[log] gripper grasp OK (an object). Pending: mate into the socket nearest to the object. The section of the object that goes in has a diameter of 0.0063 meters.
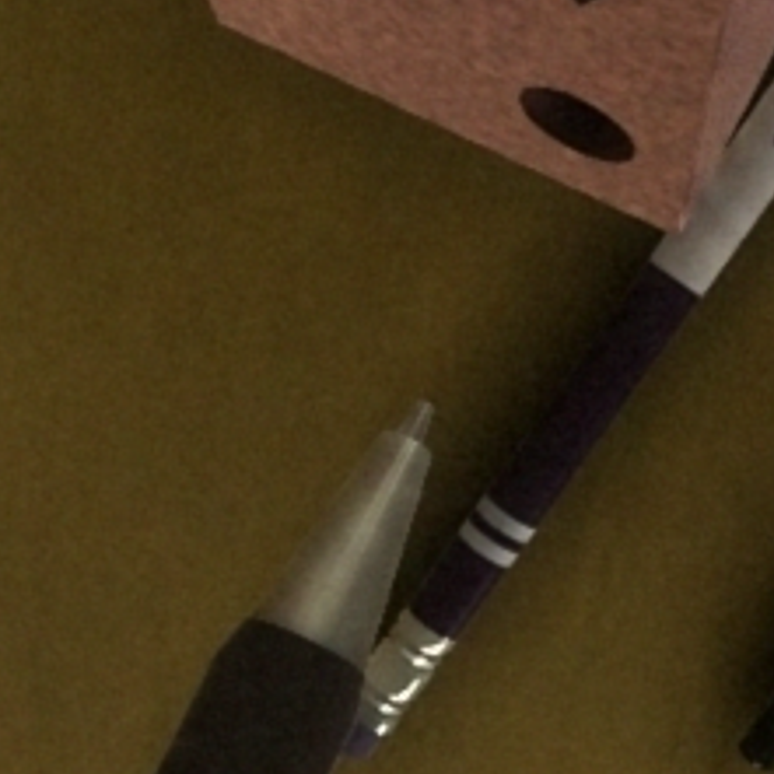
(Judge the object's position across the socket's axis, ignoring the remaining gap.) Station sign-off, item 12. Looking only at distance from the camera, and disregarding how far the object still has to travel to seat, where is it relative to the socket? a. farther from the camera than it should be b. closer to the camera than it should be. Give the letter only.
b

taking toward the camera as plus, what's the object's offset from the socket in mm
+3 mm

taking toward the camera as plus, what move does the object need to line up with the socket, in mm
-3 mm

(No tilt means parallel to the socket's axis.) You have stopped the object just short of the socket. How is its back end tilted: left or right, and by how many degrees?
Right, 2°

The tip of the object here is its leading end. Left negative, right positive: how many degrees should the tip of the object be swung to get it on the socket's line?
2°

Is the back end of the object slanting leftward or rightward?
It slants rightward.

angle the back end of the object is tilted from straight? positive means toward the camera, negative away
+9°

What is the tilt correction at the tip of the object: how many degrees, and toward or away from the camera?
9° toward the camera

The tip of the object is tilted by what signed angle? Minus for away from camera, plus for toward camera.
-9°
